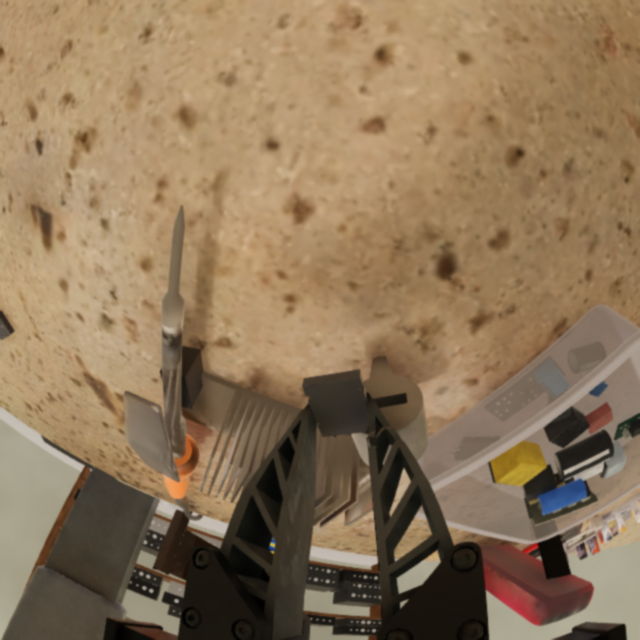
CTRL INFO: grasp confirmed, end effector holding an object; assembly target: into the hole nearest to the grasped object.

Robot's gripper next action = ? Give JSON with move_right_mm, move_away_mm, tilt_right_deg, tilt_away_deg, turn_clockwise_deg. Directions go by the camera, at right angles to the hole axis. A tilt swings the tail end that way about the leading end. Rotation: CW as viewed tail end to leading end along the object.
{"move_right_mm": 16.3, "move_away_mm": 11.2, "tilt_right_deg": -3, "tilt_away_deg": -5, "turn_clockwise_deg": 1}
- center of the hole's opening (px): [382, 402]
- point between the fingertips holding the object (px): [340, 400]
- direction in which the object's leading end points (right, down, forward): [0.26, 0.86, 0.43]

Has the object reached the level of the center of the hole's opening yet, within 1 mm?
yes
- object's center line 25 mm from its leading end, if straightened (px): [330, 390]
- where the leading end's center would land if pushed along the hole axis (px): [349, 435]
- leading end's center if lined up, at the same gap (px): [382, 401]
